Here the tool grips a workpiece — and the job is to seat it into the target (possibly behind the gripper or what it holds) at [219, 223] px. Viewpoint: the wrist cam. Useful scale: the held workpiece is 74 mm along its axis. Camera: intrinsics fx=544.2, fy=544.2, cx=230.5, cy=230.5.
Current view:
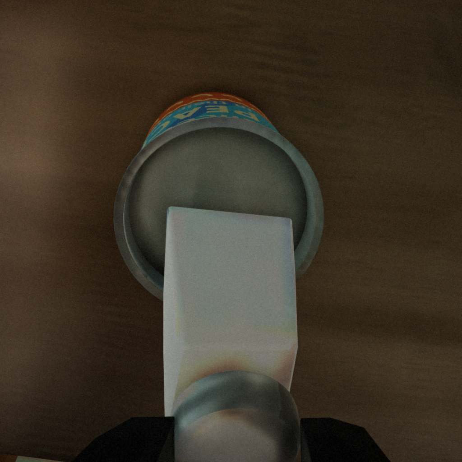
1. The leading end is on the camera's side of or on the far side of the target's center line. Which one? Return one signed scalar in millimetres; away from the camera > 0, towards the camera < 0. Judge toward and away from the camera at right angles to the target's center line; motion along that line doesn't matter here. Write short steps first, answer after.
Leading end at [223, 257], target at [219, 223]
Gap along the axis ≈ 6.7 mm
Pushed straight in, it lands at [222, 249]
Its miss has a component of 26.3 px away from the camera
Scale that way ≈ 2.9 px/mm
Offset = 26.3 / 2.9 = 9.1 mm
Answer: 9.1
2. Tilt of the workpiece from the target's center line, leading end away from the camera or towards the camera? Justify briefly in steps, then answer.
Leading end at [223, 257]
50 mm back along its center line: [232, 371]
If it were straight, that would be at [232, 346]
The difference has a component of 25.3 px away from the camera
At about 3.69 px/mm, that's 25.3 / 3.69 = 6.9 mm
Its rear end leans asin(6.9 / 50) = 8° that way, so its leading end points towards the camera
Answer: towards
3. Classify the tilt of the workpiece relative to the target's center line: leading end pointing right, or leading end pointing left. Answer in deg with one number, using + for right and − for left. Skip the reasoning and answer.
1
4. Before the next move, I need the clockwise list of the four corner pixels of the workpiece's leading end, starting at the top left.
[168, 204], [292, 217], [273, 304], [159, 295]
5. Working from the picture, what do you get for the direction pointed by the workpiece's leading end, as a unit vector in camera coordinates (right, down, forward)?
[-0.05, -0.48, 0.87]
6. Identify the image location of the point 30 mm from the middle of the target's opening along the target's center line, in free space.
[223, 262]
